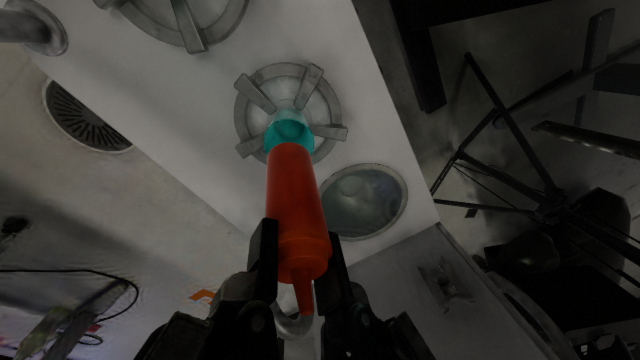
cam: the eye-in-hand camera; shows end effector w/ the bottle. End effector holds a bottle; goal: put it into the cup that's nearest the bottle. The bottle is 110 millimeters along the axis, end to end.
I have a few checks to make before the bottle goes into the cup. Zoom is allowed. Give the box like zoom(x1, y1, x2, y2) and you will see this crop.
zoom(160, 70, 450, 360)
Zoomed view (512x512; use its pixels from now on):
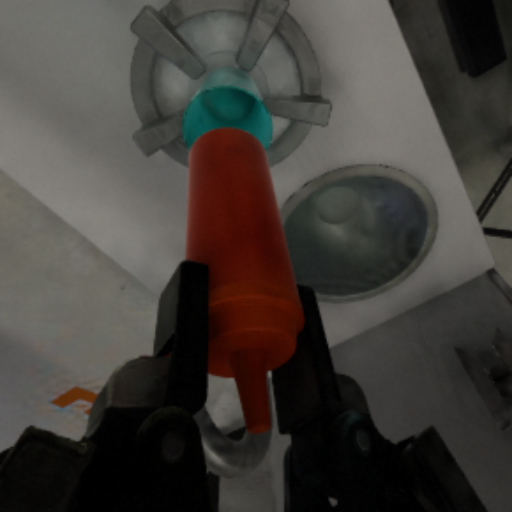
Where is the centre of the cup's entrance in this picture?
[228, 130]
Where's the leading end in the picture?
[228, 158]
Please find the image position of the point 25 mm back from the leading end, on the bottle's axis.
[228, 195]
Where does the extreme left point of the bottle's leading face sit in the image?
[189, 157]
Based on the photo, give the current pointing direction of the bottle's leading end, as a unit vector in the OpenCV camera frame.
[-0.11, -0.68, 0.73]
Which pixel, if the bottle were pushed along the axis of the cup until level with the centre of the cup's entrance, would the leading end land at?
[229, 130]
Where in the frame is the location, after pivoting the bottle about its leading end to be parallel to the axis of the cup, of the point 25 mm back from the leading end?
[227, 185]
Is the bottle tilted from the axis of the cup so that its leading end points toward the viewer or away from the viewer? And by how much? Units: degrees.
12 deg toward
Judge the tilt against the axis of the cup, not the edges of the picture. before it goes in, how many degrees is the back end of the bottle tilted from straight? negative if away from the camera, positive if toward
-12°
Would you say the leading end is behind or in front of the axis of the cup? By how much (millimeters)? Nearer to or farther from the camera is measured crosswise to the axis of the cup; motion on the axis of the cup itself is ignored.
0.1 mm in front
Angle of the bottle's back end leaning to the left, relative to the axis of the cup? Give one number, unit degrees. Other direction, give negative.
-2
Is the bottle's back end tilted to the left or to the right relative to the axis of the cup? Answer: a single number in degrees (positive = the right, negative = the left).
2
